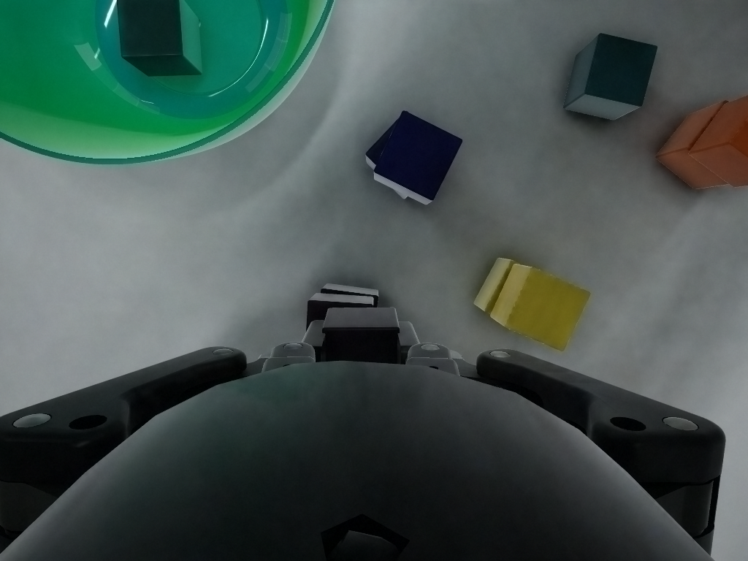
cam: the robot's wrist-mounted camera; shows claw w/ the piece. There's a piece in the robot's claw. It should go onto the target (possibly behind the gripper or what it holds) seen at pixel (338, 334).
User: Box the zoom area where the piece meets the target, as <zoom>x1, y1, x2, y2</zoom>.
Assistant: <zoom>220, 260, 440, 480</zoom>
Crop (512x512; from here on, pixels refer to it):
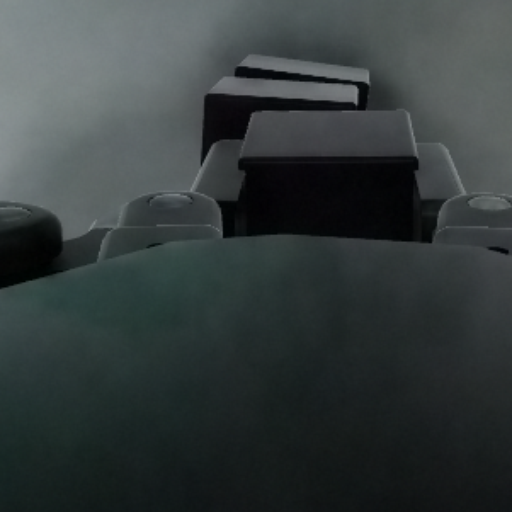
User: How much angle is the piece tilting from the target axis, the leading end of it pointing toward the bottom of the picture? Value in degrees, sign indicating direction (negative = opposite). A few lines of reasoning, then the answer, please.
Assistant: Leading end at (330,184)
20 mm back along its center line: (329,229)
If it were straight, that would be at (326,212)
The difference has a component of 17.0 px toward the bottom of the picture
At about 6.71 px/mm, that's 17.0 / 6.71 = 2.5 mm
Its tail end leans asin(2.5 / 20) = 7° that way, so its leading end points toward the top of the picture
Answer: -7
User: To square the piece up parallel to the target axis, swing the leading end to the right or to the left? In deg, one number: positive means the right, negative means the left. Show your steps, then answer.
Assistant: Leading end at (330,184)
20 mm back along its center line: (329,229)
If it were straight, that would be at (326,212)
The difference has a component of 2.9 px to the right
At about 6.82 px/mm, that's 2.9 / 6.82 = 0.4 mm
Its tail end leans asin(0.4 / 20) = 1° that way, so its leading end points to the left
Answer: 1
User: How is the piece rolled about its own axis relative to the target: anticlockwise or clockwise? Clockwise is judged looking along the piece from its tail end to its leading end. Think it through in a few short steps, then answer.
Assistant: Across its leading end, its midline runs from (252,185) to (408,184)
Matched to the target, that would run from (253,180) to (408,189)
So it's rolled about 4° anticlockwise
Answer: Anticlockwise
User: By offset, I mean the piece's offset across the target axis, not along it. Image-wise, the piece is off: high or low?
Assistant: Low
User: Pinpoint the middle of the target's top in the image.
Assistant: (276,174)
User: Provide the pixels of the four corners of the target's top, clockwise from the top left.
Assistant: (203,92), (358,102), (348,254), (194,244)
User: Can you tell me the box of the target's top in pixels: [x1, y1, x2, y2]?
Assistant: [194, 92, 358, 254]
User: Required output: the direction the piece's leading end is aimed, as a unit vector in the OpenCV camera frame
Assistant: [-0.02, -0.21, 0.98]
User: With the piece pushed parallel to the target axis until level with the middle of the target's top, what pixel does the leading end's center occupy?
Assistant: (331,180)
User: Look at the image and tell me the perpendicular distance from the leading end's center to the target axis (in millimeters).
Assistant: 9.3
